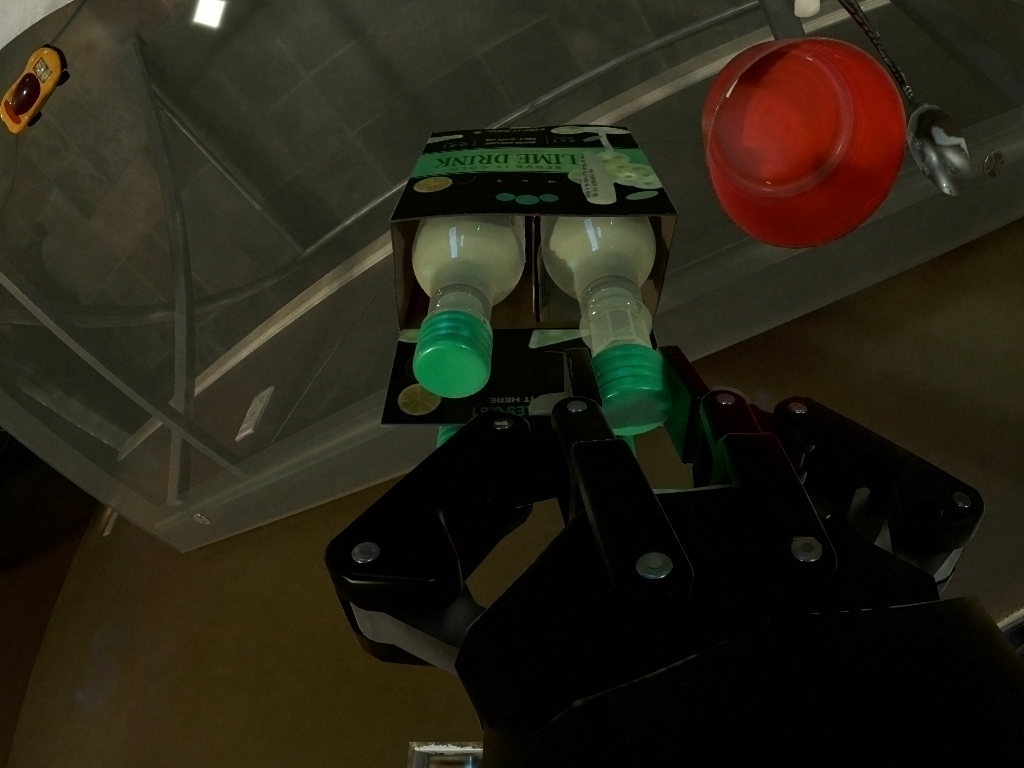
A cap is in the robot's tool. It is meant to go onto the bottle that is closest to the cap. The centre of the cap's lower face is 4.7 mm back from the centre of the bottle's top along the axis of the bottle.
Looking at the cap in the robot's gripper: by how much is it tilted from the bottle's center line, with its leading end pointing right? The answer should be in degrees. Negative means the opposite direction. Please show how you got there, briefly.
Leading end at (624, 369)
10 mm back along its center line: (628, 394)
If it were straight, that would be at (628, 392)
The difference has a component of 0.6 px left
At about 3.27 px/mm, that's 0.6 / 3.27 = 0.2 mm
Its rear end leans asin(0.2 / 10) = 1° that way, so its leading end points right
Final answer: 1
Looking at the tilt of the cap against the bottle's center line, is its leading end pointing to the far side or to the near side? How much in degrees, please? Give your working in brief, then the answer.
Leading end at (624, 369)
10 mm back along its center line: (628, 394)
If it were straight, that would be at (628, 392)
The difference has a component of 2.7 px to the far side
At about 2.23 px/mm, that's 2.7 / 2.23 = 1.2 mm
Its rear end leans asin(1.2 / 10) = 7° that way, so its leading end points to the near side
Final answer: 7 deg to the near side
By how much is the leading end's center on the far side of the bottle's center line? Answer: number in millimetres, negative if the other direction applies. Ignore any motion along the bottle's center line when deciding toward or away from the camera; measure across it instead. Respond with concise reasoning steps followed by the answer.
Leading end at (624, 369), bottle at (622, 358)
Gap along the axis ≈ 4.7 mm
Pushed straight on, it lands at (622, 359)
Its miss has a component of 0.5 px to the far side
Scale that way ≈ 2.25 px/mm
Offset = 0.5 / 2.25 = 0.2 mm
Final answer: 0.2
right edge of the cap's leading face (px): (664, 361)
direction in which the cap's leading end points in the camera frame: [0.00, -0.79, 0.61]
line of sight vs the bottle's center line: 44 deg
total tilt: 7 deg
